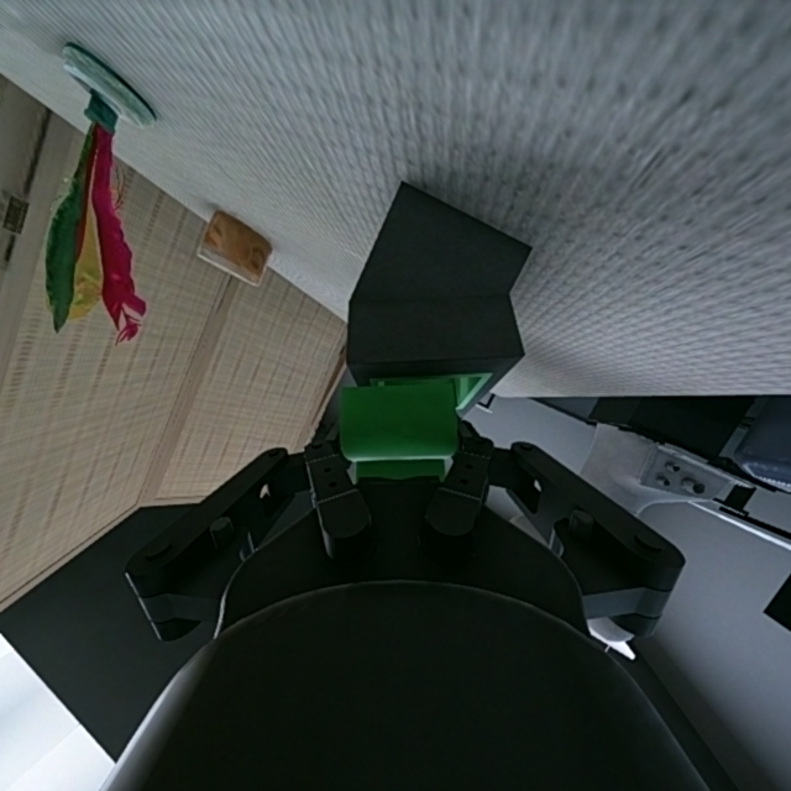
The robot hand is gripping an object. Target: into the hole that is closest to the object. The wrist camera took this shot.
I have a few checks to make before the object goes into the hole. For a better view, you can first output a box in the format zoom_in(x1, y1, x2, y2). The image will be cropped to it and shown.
zoom_in(200, 170, 570, 540)
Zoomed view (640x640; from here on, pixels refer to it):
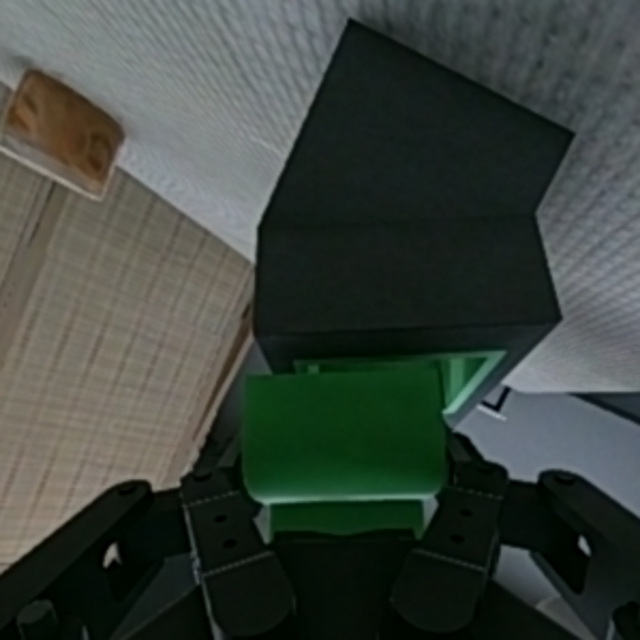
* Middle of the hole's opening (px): [389, 391]
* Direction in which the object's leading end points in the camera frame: [-0.02, -0.94, 0.35]
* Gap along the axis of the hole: 8.2 mm
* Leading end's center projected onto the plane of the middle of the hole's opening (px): [341, 383]
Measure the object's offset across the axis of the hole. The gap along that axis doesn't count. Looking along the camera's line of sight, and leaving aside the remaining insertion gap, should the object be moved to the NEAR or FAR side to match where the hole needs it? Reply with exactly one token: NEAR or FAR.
FAR
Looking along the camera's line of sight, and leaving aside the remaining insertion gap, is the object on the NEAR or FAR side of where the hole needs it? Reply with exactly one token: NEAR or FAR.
NEAR
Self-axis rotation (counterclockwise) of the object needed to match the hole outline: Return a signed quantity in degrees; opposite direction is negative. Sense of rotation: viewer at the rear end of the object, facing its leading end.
0
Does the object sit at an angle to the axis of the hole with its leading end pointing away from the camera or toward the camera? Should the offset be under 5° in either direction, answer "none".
none
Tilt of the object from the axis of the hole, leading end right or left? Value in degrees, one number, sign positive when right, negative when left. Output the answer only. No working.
+1
